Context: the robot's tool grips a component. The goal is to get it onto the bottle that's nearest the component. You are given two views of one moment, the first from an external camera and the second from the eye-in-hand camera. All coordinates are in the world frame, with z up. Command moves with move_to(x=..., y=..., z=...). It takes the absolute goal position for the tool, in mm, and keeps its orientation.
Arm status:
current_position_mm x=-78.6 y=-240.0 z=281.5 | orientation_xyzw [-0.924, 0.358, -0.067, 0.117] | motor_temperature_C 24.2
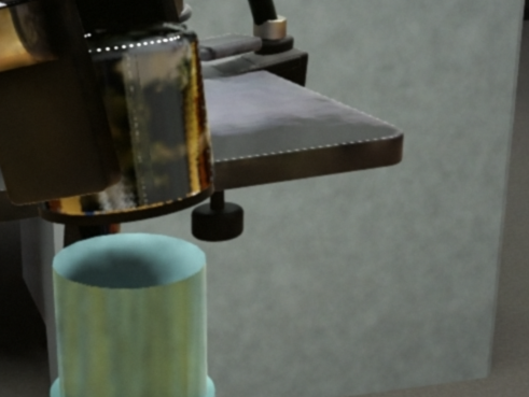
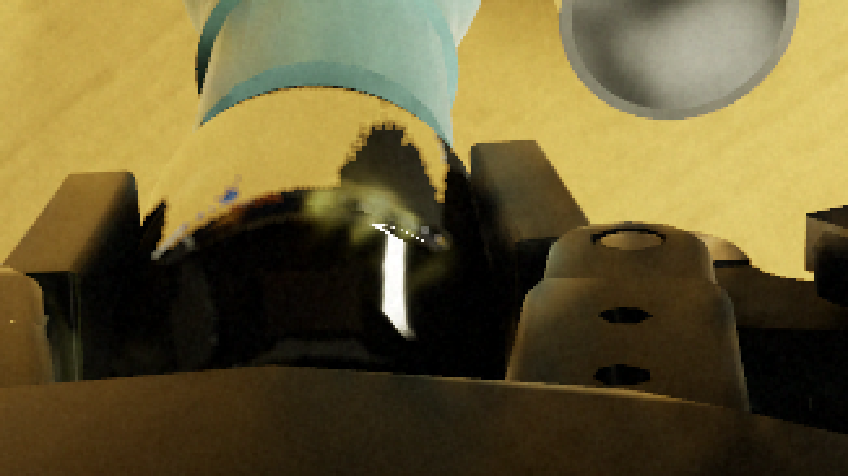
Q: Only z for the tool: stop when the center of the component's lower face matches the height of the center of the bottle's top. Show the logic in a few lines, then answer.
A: Now at x=-78.6 y=-240.0 z=281.5
Move by x=0.0 y=0.0 z=-12.6
x: -78.6 + 0.0 = -78.6
y: -240.0 + 0.0 = -240.0
z: 281.5 - 12.6 = 268.9
Final answer: move_to(x=-78.6, y=-240.0, z=268.9)
